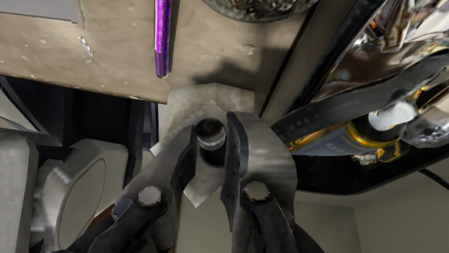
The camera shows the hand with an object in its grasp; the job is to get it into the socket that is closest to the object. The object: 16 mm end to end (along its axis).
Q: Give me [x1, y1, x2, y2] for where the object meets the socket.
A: [170, 100, 270, 200]
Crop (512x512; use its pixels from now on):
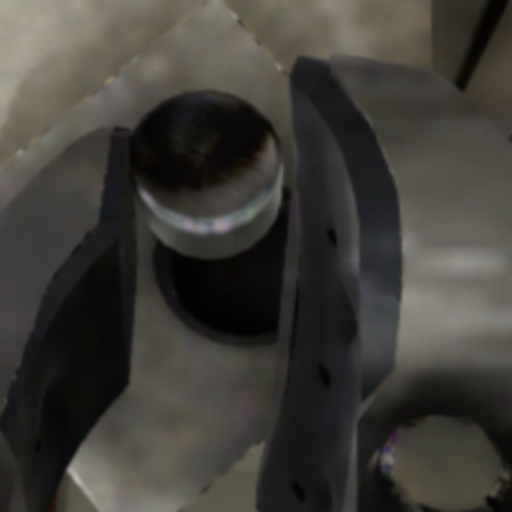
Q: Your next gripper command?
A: Tilt the object's back end 3 degrees down in the image, pivoting on its leading end. Move the object 3.3 mm right and 4.6 mm down in the image. Then push it straight in.
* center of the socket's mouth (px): (244, 260)
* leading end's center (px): (210, 196)
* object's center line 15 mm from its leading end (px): (206, 158)
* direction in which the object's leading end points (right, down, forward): [-0.03, 0.28, 0.96]
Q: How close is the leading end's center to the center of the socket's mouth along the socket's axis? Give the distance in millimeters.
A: Hard to tell from nearly end-on: roughly 6 to 22 mm. A side view would settle it.
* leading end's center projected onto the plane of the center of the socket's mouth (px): (216, 221)
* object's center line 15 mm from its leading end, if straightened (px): (203, 167)
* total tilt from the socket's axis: 3 degrees
